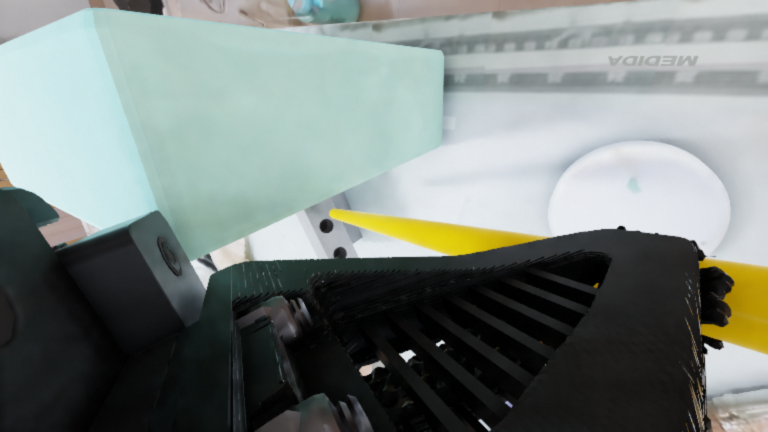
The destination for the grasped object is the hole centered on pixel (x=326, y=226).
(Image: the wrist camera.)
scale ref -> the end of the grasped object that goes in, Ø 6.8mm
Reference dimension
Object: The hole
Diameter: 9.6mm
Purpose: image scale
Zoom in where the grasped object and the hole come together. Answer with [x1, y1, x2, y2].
[270, 160, 370, 260]
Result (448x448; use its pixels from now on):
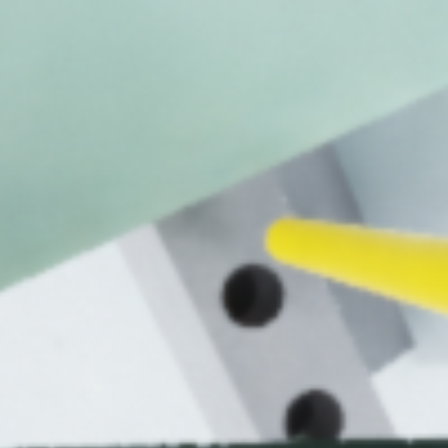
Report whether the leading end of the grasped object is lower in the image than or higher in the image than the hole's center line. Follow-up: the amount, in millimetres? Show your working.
Leading end at (287, 240), hole at (253, 296)
Gap along the axis ≈ 16.3 mm
Pushed straight in, it lands at (254, 238)
Its miss has a component of 57.2 px up in the image
Scale that way ≈ 6.75 px/mm
Offset = 57.2 / 6.75 = 8.5 mm
So: 8.5 mm higher
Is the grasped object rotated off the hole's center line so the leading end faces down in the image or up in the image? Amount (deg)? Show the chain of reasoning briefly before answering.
Leading end at (287, 240)
30 mm back along its center line: (380, 260)
If it were straight, that would be at (363, 243)
The difference has a component of 15.4 px down in the image
At about 8.38 px/mm, that's 15.4 / 8.38 = 1.8 mm
Its rear end leans asin(1.8 / 30) = 3° that way, so its leading end points up in the image
So: 3 degrees up
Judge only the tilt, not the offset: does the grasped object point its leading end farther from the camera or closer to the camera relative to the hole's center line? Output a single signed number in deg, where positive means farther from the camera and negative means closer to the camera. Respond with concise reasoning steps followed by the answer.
Leading end at (287, 240)
30 mm back along its center line: (380, 260)
If it were straight, that would be at (363, 243)
The difference has a component of 18.9 px farther from the camera
At about 7.87 px/mm, that's 18.9 / 7.87 = 2.4 mm
Its rear end leans asin(2.4 / 30) = 5° that way, so its leading end points closer to the camera
So: -5
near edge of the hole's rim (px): (221, 292)
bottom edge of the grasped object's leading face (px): (284, 262)
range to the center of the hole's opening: 21.4 cm
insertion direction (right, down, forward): [-0.44, -0.02, 0.90]
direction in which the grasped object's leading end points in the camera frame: [-0.51, -0.09, 0.86]
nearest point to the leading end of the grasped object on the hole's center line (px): (286, 301)
